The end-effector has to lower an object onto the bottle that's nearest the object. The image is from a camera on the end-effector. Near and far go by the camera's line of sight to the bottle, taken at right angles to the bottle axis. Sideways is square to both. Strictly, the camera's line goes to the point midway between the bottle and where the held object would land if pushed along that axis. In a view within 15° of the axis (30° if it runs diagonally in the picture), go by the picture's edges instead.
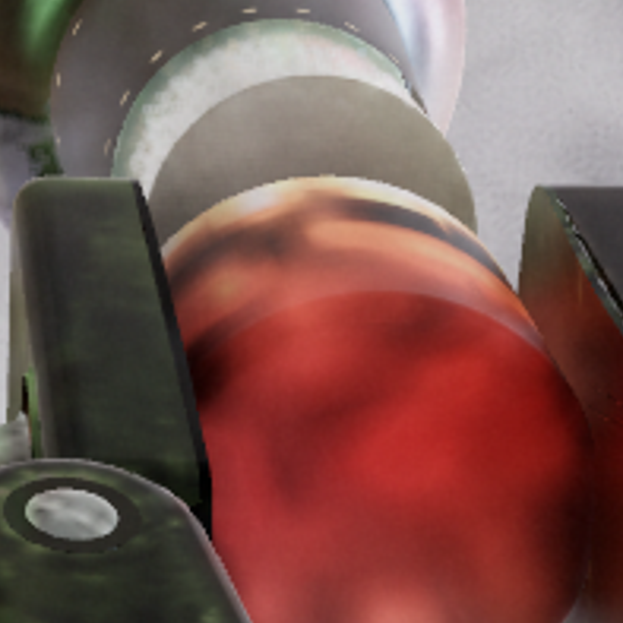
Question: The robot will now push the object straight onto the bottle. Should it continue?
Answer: Not yet. Tilt the object's rear end 4° closer to the camera, pivoting on its leading end. Move the object 4 mm right and 4 mm closer to the camera. Then guide it straight on.
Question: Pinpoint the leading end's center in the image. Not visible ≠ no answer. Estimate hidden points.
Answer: [316, 378]
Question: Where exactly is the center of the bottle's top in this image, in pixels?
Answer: [310, 240]
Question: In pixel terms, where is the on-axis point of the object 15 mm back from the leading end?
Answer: [361, 475]
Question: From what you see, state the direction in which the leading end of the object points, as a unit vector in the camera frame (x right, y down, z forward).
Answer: [-0.04, -0.27, 0.96]
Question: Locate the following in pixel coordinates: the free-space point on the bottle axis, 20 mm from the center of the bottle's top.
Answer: [358, 325]
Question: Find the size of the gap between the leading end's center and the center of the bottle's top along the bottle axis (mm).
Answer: 13 mm
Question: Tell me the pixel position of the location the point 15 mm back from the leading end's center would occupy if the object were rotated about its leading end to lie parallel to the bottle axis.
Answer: [355, 457]
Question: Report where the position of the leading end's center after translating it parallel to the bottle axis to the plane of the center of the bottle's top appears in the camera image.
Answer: [287, 319]
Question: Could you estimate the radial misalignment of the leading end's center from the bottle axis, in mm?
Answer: 5 mm
